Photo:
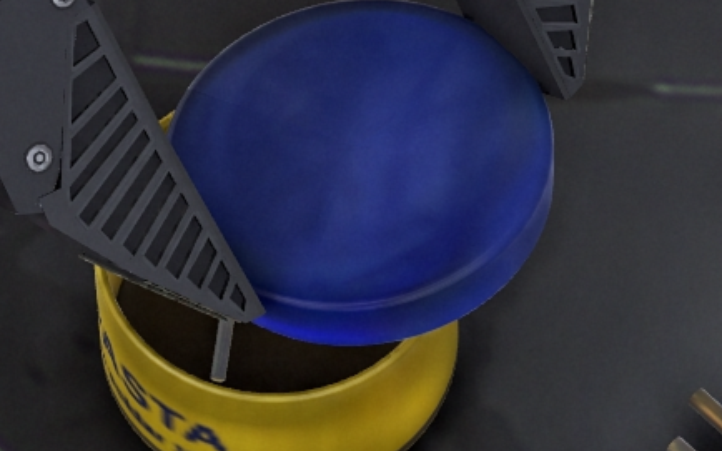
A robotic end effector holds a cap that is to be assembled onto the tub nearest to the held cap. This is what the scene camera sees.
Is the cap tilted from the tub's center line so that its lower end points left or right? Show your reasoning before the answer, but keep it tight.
Lower end at (364, 195)
10 mm back along its center line: (357, 161)
If it were straight, that would be at (365, 168)
The difference has a component of 7.5 px left
At about 5.66 px/mm, that's 7.5 / 5.66 = 1.3 mm
Its back end leans asin(1.3 / 10) = 7° that way, so its lower end points right
So: right
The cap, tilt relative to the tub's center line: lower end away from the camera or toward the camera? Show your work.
If it were straight, the cap would be seen about 29° from end-on
It's seen about 38° from end-on
Its back end leans 38 - 29 = 9° away from the camera, so its lower end points toward the camera
So: toward
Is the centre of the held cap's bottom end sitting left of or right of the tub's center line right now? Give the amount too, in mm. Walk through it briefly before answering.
Lower end at (364, 195), tub at (272, 238)
Gap along the axis ≈ 14.8 mm
Pushed straight on, it lands at (363, 235)
Its miss has a component of 90.7 px right
Scale that way ≈ 5.52 px/mm
Offset = 90.7 / 5.52 = 16.4 mm
So: 16.4 mm right
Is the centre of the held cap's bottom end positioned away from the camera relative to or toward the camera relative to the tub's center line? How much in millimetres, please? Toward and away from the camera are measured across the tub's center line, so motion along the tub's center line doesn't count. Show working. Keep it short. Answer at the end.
Lower end at (364, 195), tub at (272, 238)
Gap along the axis ≈ 14.8 mm
Pushed straight on, it lands at (363, 235)
Its miss has a component of 4.7 px away from the camera
Scale that way ≈ 4.85 px/mm
Offset = 4.7 / 4.85 = 1.0 mm
So: 1.0 mm away
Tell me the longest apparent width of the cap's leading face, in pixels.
378
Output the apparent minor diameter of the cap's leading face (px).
297
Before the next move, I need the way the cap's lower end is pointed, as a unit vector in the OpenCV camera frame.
[0.16, 0.58, 0.80]
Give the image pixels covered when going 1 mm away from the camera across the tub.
4.8
